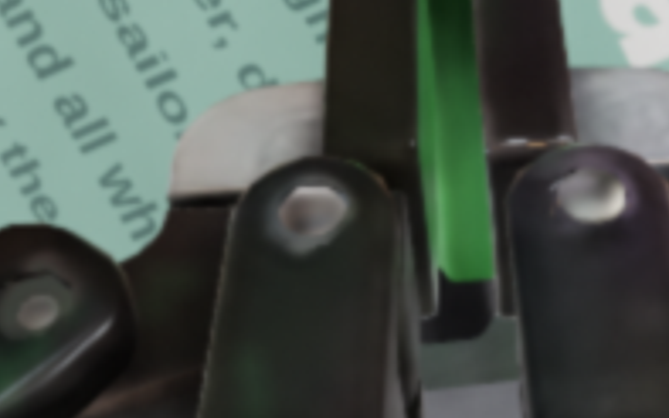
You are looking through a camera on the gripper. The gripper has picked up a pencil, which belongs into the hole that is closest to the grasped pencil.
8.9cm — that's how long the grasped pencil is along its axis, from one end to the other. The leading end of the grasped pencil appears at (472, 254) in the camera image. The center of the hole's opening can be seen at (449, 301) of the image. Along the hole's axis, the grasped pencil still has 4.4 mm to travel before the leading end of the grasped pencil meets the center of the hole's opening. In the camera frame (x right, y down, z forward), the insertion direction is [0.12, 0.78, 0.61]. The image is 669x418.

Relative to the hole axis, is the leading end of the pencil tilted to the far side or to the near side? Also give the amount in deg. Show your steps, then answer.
If it were straight, the pencil would be seen about 44° from end-on
It's seen about 45° from end-on
Its back end leans 45 - 44 = 1° to the far side, so its leading end points to the near side
So: near side, 1 deg
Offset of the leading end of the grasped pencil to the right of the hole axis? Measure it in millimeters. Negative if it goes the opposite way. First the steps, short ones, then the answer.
Leading end at (472, 254), hole at (449, 301)
Gap along the axis ≈ 4.4 mm
Pushed straight in, it lands at (478, 282)
Its miss has a component of 32.3 px right
Scale that way ≈ 9.23 px/mm
Offset = 32.3 / 9.23 = 3.5 mm
So: +3.5
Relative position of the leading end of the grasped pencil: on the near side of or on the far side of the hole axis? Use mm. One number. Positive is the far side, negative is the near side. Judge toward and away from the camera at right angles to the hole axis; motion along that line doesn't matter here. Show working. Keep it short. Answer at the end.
Leading end at (472, 254), hole at (449, 301)
Gap along the axis ≈ 4.4 mm
Pushed straight in, it lands at (478, 282)
Its miss has a component of 11.9 px to the far side
Scale that way ≈ 6.79 px/mm
Offset = 11.9 / 6.79 = 1.8 mm
So: +1.8
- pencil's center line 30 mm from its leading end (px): (454, 34)
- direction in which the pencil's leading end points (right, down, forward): [0.04, 0.80, 0.60]
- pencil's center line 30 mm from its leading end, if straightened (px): (428, 38)
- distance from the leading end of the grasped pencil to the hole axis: 3.9 mm
